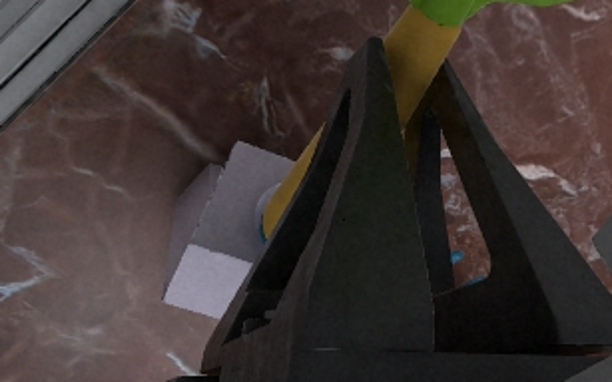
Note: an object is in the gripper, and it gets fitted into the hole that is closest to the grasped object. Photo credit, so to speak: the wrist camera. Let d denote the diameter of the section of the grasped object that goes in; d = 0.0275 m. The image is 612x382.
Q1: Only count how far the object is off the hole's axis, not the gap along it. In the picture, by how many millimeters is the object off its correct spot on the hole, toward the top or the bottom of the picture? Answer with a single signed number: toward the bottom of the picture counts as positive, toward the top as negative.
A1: +8.8 mm
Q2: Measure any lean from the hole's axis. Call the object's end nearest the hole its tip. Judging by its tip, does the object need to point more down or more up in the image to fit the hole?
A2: up
